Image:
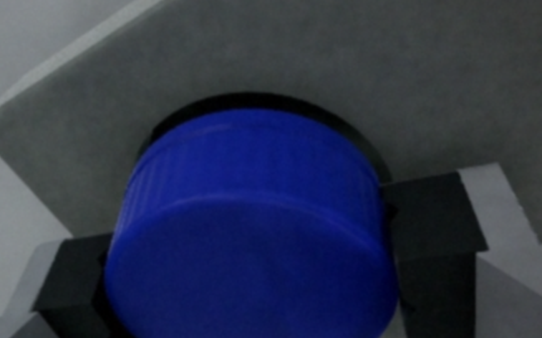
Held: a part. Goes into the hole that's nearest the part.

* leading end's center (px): (251, 218)
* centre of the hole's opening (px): (256, 213)
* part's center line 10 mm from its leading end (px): (247, 264)
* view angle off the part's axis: 42°
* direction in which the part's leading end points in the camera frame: [0.13, -0.69, 0.72]
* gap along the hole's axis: 4.8 mm
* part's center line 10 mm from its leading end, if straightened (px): (239, 261)
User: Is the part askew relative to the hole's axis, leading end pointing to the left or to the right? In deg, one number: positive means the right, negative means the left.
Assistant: -7
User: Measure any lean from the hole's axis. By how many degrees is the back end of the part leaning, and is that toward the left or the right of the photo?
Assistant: 7°, toward the right.
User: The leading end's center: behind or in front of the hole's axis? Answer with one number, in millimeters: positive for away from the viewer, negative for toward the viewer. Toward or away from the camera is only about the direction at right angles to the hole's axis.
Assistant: -2.8
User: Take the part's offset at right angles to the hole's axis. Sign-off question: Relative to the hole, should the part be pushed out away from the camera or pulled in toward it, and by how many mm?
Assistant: Out away from the camera, 2.8 mm
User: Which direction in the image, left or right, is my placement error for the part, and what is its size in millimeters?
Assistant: Left, 0.6 mm
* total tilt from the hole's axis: 7°
